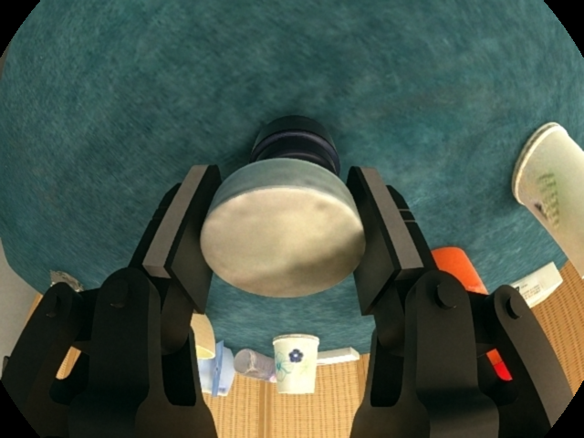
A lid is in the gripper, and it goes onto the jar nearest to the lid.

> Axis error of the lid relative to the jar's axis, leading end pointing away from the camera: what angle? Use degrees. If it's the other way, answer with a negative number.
3
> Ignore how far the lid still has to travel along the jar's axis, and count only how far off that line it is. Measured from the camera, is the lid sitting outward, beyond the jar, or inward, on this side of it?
Inward
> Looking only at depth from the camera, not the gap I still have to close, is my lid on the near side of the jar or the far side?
It's on the near side.
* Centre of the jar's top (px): (294, 190)
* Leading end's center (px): (283, 222)
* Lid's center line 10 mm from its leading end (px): (282, 250)
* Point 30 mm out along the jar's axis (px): (293, 252)
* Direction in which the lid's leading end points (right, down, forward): [-0.02, -0.67, 0.74]
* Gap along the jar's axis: 26.4 mm
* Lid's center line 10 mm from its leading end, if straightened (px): (281, 251)
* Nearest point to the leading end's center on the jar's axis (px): (293, 243)
